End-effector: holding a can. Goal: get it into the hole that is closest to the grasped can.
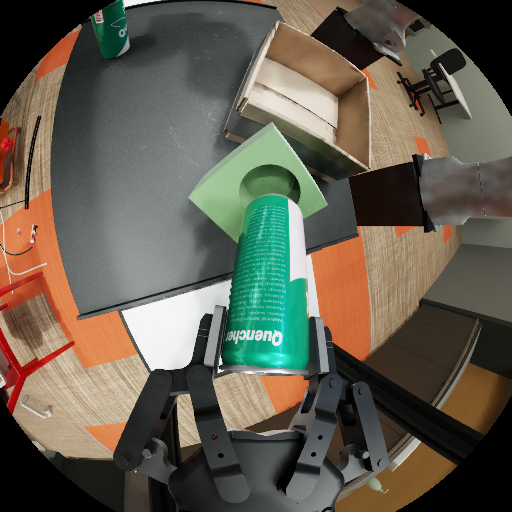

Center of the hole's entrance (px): (269, 193)
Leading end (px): (273, 213)
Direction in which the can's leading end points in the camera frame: [0.09, -0.81, 0.58]
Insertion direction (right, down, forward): [0.04, -0.68, 0.73]
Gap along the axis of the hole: 11.2 mm
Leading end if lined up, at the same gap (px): (270, 199)
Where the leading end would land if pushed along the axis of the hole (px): (272, 207)
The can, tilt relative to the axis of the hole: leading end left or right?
Right
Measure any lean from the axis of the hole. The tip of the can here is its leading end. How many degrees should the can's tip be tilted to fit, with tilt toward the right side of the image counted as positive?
-4°
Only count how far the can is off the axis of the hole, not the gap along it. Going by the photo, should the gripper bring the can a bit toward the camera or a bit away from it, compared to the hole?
A bit toward the camera, 14.7 mm.
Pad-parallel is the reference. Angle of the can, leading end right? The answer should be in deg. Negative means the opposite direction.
0
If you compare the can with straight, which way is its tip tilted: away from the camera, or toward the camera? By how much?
Toward the camera, 11 degrees
